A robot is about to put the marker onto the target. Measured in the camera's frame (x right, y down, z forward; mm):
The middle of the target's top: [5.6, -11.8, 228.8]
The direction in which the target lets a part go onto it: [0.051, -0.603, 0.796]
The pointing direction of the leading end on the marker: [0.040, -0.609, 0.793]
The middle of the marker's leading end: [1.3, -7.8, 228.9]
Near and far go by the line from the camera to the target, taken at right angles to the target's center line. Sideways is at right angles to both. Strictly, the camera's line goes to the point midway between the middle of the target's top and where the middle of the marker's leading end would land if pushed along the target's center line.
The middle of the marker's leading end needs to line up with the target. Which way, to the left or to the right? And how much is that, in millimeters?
4.0 mm right

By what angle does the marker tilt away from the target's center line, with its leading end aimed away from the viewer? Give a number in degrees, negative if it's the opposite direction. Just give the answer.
0

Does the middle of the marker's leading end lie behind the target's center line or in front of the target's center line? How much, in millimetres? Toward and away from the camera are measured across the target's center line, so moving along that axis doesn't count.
3.3 mm behind

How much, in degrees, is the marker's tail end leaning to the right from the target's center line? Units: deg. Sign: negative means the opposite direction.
1
